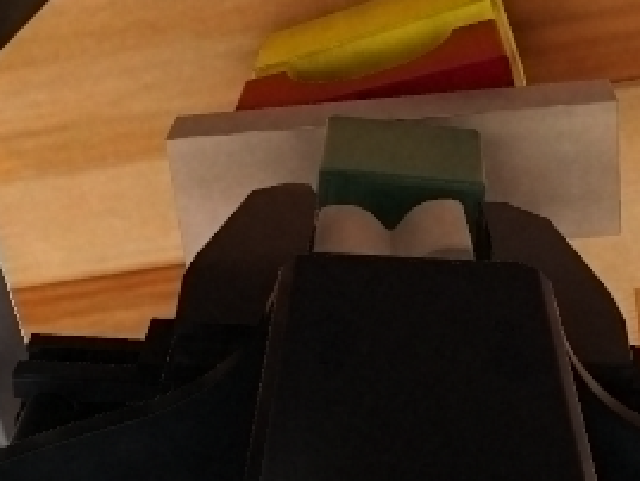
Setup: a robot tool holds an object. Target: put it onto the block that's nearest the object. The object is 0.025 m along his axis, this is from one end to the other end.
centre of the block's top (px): (393, 253)
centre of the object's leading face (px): (392, 269)
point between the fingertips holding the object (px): (393, 252)
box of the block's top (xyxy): [304, 168, 486, 333]
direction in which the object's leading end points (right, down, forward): [-0.02, -0.21, 0.98]
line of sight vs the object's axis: 19.8°
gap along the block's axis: 6.8 mm
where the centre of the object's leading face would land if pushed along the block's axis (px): (392, 251)

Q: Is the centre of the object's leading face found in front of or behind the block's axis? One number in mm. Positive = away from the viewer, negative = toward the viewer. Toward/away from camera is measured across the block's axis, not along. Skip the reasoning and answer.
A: -0.4

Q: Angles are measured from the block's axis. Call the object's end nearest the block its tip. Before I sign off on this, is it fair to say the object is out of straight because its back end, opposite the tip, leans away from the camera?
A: No

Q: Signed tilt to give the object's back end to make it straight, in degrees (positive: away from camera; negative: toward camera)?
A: +7.9°

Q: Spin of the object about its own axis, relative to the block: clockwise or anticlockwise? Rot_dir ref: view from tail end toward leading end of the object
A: anticlockwise
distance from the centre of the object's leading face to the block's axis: 0.4 mm
